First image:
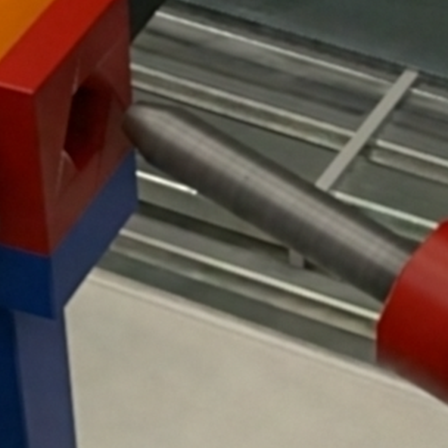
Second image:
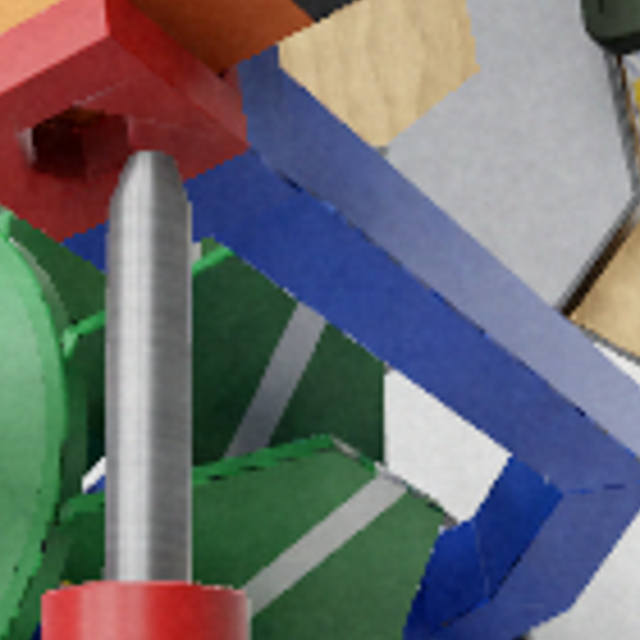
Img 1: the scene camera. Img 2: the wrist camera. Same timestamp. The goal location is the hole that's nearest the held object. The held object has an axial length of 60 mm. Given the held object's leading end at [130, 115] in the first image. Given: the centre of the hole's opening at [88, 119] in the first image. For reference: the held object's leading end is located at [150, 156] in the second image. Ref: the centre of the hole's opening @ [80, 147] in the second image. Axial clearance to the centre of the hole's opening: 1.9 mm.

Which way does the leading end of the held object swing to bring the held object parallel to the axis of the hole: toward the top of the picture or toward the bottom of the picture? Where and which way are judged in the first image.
down
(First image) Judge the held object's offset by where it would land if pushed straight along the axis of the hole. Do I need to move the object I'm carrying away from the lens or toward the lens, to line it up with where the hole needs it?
I need to move it toward the lens.
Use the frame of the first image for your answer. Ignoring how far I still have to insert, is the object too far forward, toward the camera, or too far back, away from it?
It's too far back.
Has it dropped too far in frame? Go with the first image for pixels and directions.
No
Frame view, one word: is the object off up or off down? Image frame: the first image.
up
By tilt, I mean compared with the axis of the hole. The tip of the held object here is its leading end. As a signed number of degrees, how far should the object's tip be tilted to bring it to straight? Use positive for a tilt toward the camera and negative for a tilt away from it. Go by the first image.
+6°
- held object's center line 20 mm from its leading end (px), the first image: [308, 220]
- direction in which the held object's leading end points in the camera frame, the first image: [-0.84, -0.48, 0.27]
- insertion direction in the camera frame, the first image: [-0.95, -0.24, 0.18]
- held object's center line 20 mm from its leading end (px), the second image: [148, 428]
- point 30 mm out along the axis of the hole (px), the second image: [128, 520]
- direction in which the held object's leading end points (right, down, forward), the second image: [0.00, -0.99, 0.14]
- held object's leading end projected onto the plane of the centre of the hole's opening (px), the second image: [147, 134]
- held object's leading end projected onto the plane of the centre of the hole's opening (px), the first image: [111, 110]
